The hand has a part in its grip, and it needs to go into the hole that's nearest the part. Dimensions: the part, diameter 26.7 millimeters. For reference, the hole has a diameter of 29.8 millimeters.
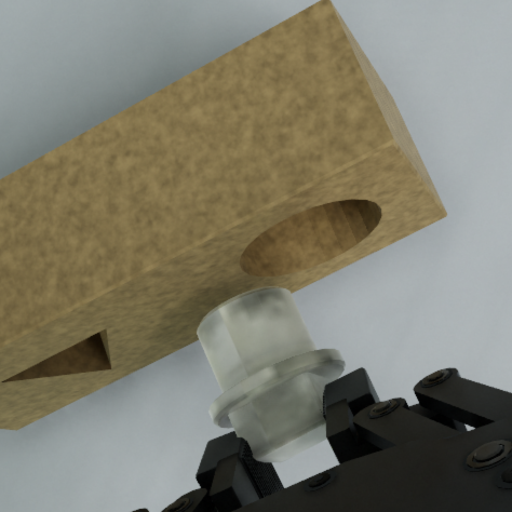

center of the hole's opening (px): (311, 239)
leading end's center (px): (242, 309)
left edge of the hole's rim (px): (240, 267)
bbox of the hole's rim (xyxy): [239, 199, 381, 276]
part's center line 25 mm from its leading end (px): (295, 426)
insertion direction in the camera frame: [-0.37, -0.88, 0.30]
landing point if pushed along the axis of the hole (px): (228, 271)

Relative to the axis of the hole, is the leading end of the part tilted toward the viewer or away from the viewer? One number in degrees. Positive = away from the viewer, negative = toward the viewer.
-1

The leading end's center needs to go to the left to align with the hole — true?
no

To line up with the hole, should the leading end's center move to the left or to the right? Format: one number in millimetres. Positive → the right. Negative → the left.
+17.4

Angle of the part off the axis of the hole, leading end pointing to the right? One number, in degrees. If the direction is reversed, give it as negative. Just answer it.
-3

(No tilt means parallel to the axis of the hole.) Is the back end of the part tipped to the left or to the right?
right
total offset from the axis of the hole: 17.4 mm
